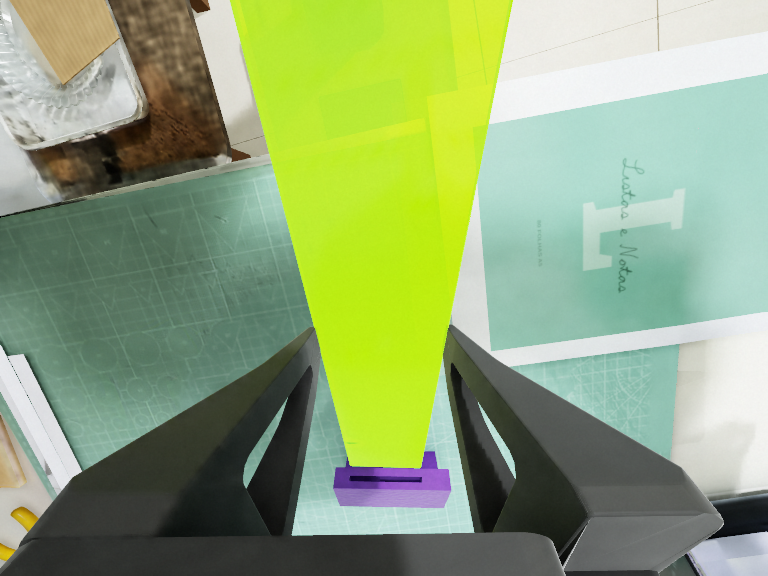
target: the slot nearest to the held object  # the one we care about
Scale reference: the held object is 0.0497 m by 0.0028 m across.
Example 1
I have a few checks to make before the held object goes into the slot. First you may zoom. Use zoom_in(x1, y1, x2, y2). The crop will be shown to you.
zoom_in(280, 300, 530, 550)
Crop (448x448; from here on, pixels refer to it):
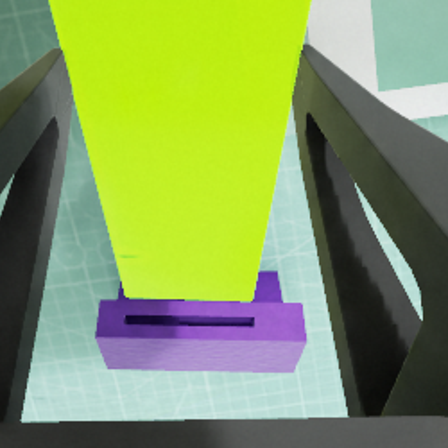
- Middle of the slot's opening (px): (189, 320)
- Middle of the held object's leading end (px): (188, 296)
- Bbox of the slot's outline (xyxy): [124, 314, 255, 327]
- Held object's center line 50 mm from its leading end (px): (187, 243)
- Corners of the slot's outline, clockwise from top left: (125, 314), (254, 317), (255, 327), (124, 324)
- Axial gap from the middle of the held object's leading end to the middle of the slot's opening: 4 mm
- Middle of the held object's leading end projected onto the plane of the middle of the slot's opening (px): (188, 299)
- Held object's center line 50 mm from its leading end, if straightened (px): (187, 240)
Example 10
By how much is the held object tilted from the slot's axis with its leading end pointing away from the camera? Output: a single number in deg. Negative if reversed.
1
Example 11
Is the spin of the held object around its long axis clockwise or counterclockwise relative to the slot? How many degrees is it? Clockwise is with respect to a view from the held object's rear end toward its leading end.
Clockwise, 1°
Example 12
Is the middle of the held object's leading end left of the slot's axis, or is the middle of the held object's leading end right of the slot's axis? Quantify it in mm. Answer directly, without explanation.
0 mm
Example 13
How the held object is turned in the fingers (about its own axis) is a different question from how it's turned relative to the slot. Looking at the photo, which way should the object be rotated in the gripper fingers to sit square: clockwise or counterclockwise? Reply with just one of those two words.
counterclockwise
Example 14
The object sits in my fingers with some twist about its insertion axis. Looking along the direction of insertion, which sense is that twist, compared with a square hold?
Clockwise
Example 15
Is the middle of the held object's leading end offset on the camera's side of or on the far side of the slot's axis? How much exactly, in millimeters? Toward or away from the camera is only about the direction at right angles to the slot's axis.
Far side, 7 mm
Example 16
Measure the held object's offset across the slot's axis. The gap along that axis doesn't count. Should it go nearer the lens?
Yes
